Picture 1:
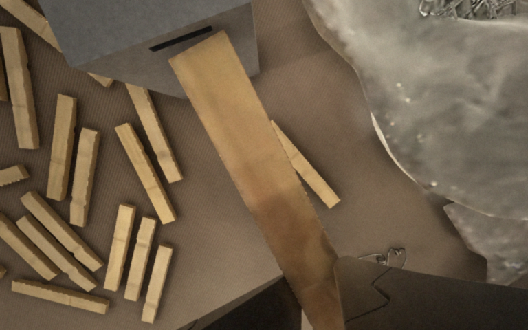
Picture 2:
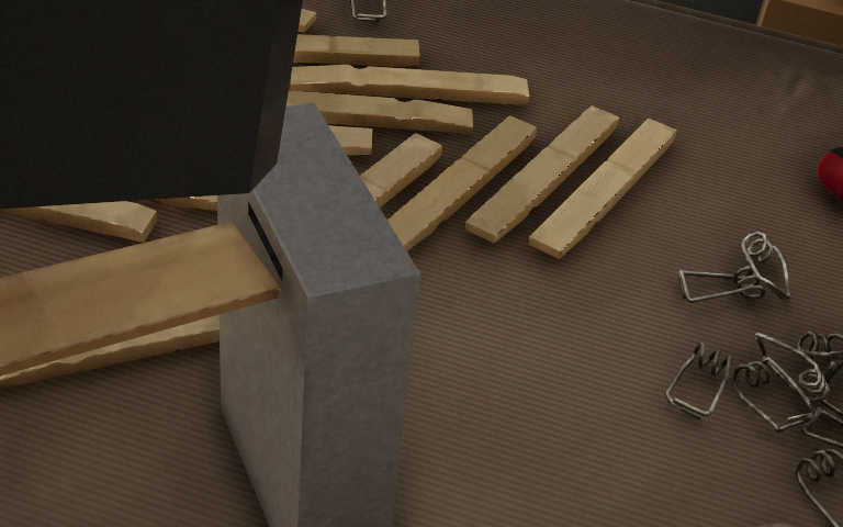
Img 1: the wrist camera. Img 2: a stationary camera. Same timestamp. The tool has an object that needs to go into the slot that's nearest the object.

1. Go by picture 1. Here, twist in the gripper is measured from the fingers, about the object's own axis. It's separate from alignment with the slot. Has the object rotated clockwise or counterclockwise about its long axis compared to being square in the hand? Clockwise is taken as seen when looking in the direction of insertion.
Clockwise
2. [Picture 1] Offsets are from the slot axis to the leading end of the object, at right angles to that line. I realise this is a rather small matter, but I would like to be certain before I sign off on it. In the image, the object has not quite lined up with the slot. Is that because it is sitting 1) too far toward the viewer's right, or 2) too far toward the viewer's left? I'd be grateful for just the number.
1
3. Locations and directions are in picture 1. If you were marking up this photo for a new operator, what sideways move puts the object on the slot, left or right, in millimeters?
Left, 3.8 mm
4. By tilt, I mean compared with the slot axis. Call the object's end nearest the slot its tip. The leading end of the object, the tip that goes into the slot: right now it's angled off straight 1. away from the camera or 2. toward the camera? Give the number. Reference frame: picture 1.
1
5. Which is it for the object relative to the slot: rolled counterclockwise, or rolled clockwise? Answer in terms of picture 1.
Clockwise
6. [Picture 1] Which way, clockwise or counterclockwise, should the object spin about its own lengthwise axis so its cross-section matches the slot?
Counterclockwise
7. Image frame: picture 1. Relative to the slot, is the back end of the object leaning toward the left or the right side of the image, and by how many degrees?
Toward the right side, 8 degrees
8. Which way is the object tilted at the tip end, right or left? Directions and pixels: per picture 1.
Left
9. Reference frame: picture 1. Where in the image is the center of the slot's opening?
(181, 39)
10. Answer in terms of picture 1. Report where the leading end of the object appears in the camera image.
(197, 46)
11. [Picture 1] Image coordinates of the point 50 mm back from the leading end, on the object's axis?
(272, 191)
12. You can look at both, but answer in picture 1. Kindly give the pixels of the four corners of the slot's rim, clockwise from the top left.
(147, 48), (210, 25), (213, 30), (153, 52)
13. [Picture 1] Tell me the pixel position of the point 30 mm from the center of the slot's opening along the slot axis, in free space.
(216, 136)
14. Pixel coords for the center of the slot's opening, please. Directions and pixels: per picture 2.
(264, 240)
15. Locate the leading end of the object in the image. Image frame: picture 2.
(254, 258)
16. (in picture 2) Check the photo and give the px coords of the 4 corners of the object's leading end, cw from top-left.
(230, 220), (280, 288), (278, 298), (229, 231)
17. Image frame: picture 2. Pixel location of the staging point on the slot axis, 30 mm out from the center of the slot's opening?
(95, 273)
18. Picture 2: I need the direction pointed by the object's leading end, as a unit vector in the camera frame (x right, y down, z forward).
[0.83, -0.24, 0.51]
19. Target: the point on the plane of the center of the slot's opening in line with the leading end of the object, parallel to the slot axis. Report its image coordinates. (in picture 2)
(271, 255)
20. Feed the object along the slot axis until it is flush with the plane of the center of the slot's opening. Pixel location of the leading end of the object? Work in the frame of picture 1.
(193, 35)
